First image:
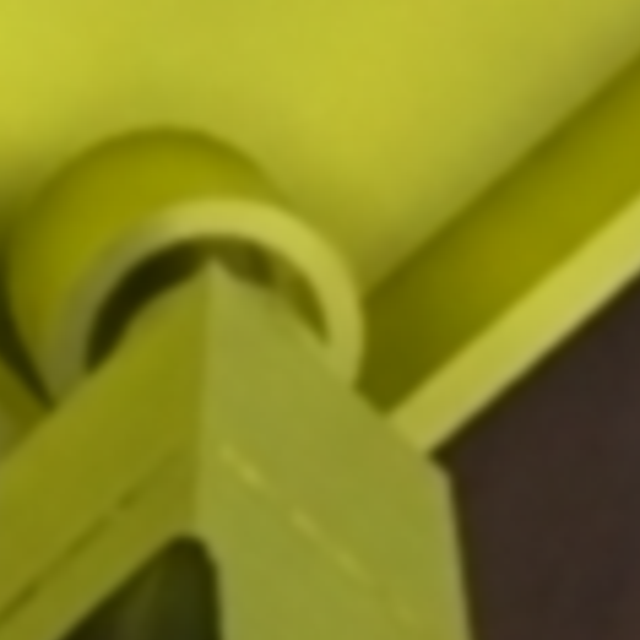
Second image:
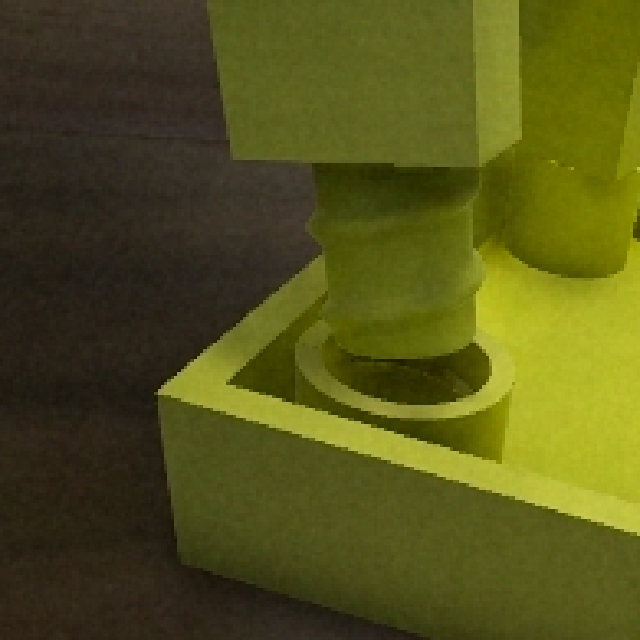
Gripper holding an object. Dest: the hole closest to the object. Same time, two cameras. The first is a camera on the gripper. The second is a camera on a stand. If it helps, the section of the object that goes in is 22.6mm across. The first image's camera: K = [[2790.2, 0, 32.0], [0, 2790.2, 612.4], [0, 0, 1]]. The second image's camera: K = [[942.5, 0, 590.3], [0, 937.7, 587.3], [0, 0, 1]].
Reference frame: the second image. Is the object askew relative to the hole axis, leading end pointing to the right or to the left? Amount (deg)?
Right, 8 degrees

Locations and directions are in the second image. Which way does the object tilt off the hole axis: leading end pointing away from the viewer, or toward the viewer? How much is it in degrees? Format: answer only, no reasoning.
Toward, 12 degrees

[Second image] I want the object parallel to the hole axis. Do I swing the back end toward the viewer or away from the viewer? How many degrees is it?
Toward, 12 degrees
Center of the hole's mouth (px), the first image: (207, 353)
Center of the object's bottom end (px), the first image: (218, 372)
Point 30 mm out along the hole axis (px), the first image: (283, 468)
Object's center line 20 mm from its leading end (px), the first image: (213, 453)
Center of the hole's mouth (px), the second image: (408, 358)
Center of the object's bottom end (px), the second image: (405, 338)
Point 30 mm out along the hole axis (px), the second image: (420, 151)
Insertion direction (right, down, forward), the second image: [-0.18, 0.72, 0.67]
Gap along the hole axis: 3.7 mm
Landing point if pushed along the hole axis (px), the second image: (404, 360)
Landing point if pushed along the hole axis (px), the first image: (209, 359)
